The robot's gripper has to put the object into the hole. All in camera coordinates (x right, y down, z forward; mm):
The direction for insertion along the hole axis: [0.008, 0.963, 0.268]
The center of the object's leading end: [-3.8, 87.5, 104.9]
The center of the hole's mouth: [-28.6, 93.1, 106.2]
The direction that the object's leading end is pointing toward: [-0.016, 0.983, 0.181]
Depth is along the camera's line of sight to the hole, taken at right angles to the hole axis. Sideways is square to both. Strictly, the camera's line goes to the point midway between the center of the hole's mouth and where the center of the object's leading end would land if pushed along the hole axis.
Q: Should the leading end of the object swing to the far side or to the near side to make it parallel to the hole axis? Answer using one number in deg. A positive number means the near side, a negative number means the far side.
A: -5
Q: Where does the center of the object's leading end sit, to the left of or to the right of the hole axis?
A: right
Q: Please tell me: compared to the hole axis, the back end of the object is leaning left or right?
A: right
